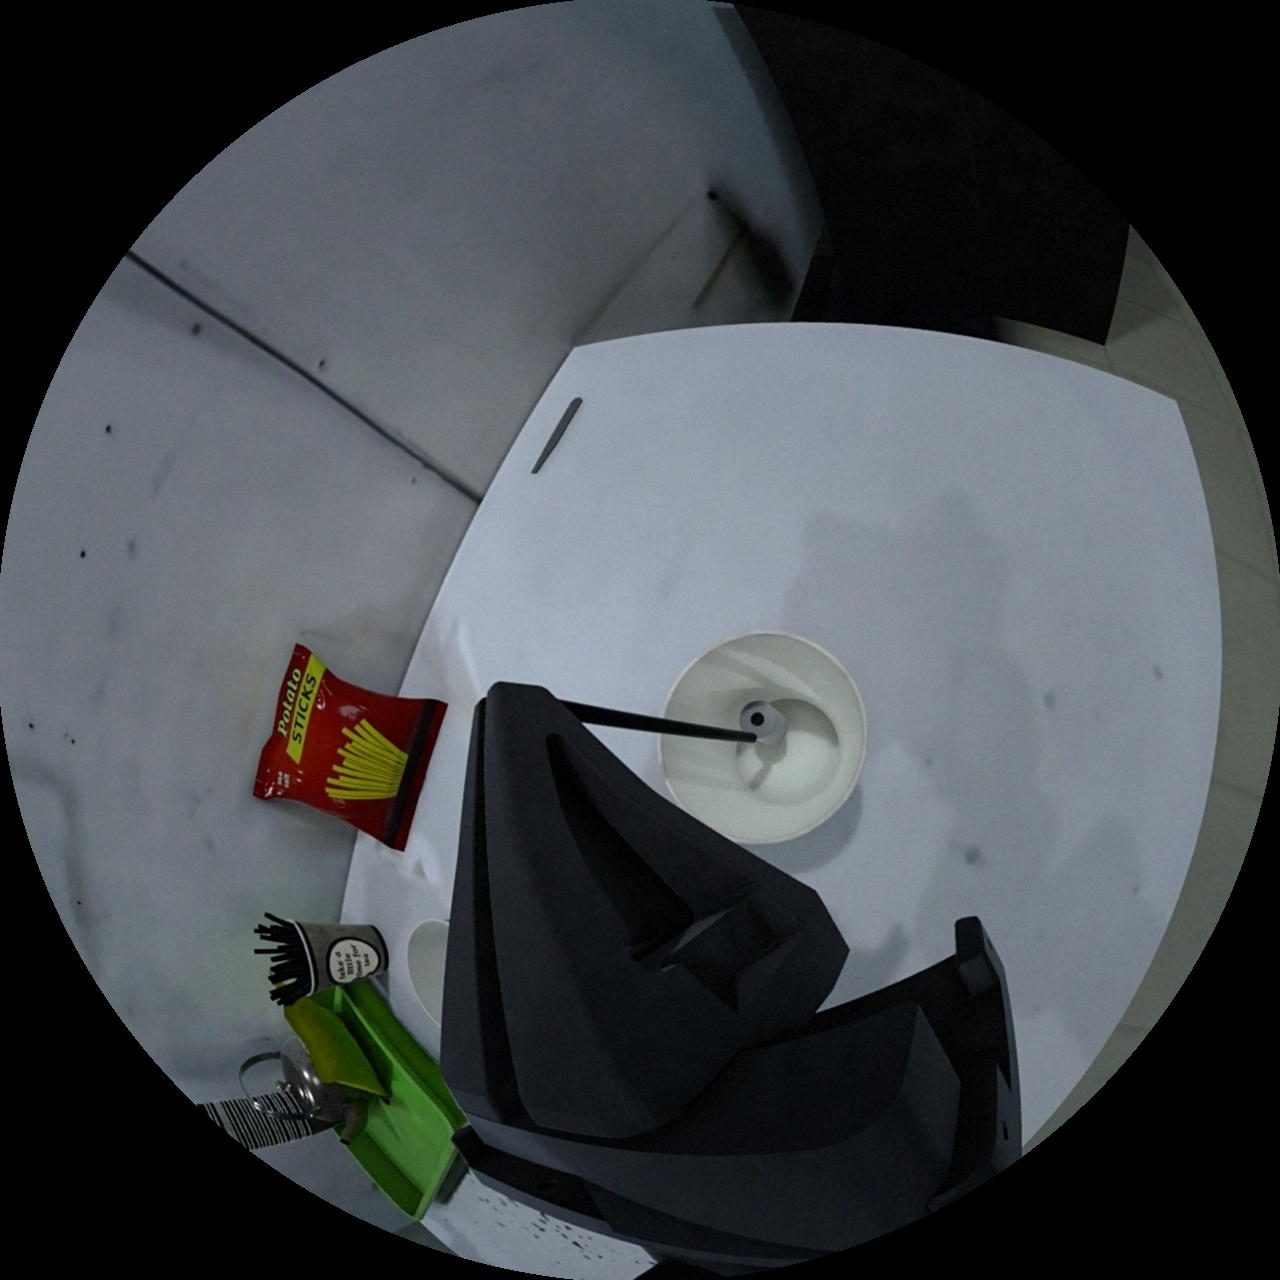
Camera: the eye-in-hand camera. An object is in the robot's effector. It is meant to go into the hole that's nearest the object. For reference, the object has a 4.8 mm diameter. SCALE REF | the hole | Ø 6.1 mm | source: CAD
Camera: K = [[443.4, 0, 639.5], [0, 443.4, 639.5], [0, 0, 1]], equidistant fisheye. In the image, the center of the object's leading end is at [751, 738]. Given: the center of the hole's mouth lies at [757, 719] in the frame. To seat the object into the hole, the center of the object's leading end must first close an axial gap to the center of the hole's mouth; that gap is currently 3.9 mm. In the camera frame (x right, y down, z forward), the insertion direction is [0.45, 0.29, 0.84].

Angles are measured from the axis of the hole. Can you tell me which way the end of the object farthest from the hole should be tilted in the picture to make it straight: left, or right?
Right
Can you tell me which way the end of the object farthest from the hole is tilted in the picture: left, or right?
Left
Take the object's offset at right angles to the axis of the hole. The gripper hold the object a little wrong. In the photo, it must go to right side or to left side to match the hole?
Right side
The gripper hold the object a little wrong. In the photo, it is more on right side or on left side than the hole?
Left side
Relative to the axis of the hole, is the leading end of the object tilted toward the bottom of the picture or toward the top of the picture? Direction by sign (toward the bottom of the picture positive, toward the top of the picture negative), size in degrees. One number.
-1
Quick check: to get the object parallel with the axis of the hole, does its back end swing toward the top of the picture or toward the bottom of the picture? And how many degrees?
1 degree up
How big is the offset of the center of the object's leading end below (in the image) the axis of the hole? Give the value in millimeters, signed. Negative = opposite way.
8.3
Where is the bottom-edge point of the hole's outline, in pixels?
[757, 726]
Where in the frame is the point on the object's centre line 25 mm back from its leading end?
[723, 734]
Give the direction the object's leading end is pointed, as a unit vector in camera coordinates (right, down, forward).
[0.63, 0.24, 0.74]
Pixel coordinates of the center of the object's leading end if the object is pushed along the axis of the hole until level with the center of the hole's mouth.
[753, 738]
